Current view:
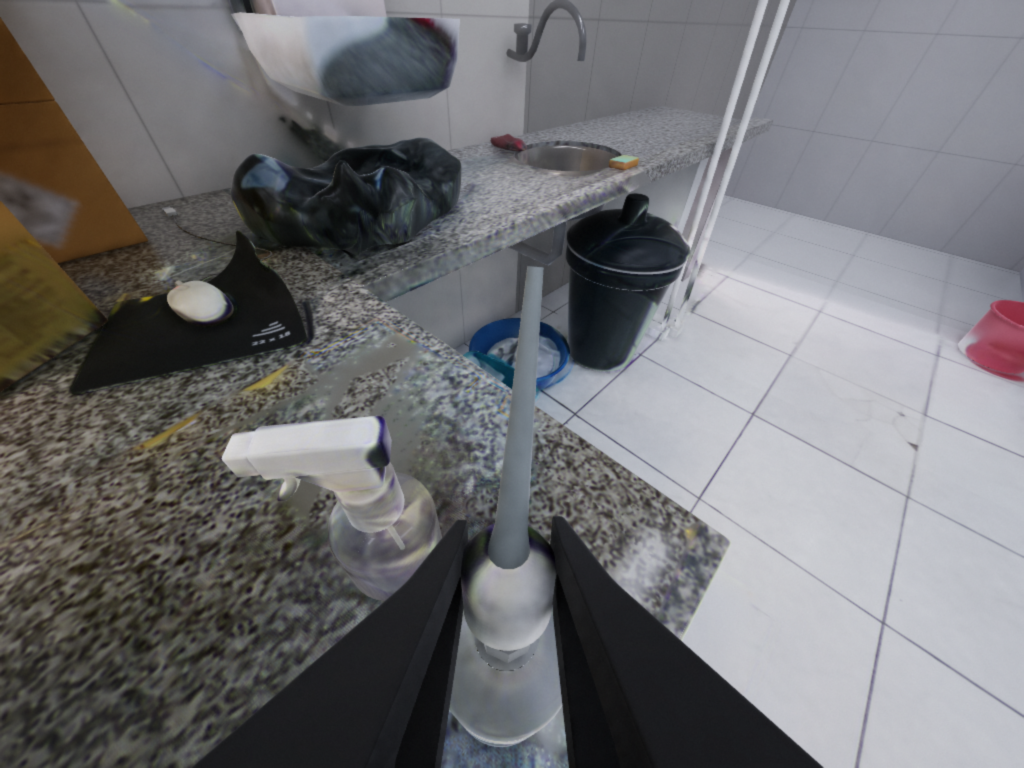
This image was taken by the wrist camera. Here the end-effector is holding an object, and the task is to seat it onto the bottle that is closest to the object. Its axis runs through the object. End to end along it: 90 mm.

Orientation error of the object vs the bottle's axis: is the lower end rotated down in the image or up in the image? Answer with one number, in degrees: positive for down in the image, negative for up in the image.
14

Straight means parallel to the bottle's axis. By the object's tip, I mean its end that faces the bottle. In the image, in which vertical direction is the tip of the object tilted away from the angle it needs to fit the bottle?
Down

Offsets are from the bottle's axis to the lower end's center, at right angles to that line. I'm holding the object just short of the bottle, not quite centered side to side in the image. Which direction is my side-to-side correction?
Rightward.

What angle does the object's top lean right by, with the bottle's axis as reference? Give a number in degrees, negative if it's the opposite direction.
-1

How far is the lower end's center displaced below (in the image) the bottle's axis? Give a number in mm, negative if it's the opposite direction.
1.6
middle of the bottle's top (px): [508, 617]
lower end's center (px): [507, 601]
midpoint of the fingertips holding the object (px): [509, 535]
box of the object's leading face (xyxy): [463, 561, 551, 650]
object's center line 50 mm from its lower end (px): [510, 471]
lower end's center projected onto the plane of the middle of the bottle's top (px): [505, 623]
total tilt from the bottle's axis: 14 degrees
